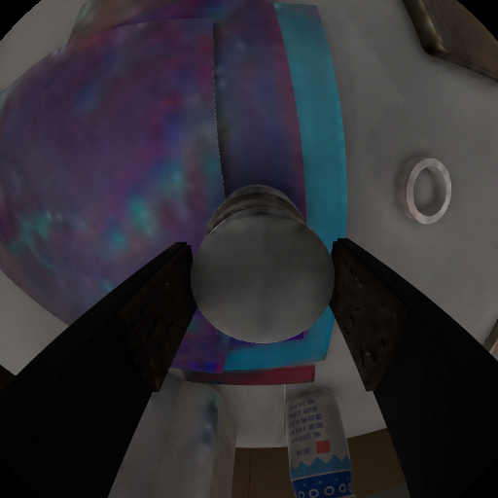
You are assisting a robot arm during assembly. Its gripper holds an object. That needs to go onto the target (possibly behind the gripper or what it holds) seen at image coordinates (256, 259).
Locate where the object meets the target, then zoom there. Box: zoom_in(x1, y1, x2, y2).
zoom_in(150, 170, 350, 370)
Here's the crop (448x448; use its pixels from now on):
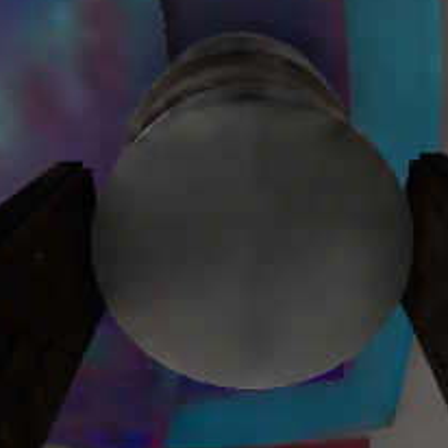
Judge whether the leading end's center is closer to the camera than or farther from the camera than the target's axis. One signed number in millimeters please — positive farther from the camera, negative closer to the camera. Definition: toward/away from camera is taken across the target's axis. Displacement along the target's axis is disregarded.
2.2
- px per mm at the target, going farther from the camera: 5.0
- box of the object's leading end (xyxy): [113, 83, 390, 339]
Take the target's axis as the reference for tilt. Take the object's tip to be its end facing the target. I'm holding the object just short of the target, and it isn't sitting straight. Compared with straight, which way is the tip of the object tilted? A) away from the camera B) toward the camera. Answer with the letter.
A
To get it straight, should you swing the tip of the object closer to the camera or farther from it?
closer
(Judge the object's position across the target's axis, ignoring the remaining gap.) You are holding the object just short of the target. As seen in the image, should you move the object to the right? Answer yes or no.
No
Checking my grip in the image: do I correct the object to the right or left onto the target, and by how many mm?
Left, 2.2 mm
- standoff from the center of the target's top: 4.9 mm
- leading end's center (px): (252, 224)
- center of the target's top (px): (239, 201)
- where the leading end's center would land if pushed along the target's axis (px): (251, 212)
